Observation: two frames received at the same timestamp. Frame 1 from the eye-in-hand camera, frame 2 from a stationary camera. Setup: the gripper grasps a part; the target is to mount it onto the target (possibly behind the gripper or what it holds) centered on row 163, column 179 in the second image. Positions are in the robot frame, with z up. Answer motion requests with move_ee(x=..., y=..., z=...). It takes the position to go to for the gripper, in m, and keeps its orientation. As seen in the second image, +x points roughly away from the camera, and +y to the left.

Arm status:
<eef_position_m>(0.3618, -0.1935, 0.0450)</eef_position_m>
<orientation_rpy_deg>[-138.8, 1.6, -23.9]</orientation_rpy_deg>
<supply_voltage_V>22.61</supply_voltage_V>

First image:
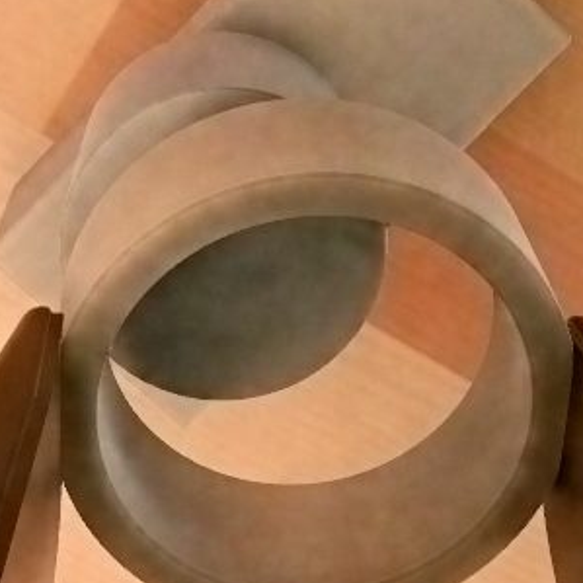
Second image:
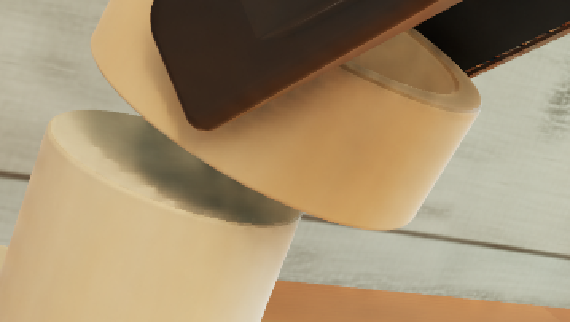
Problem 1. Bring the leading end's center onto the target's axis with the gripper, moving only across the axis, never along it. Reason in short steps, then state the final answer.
Now at (0.3618, -0.1935, 0.0450)
Move by (-0.0042, 0.0063, 0.0000)
x: 0.3618 - 0.0042 = 0.3576
y: -0.1935 + 0.0063 = -0.1872
z: 0.0450 + 0.0000 = 0.0450
Final answer: move_ee(x=0.3576, y=-0.1872, z=0.0450)
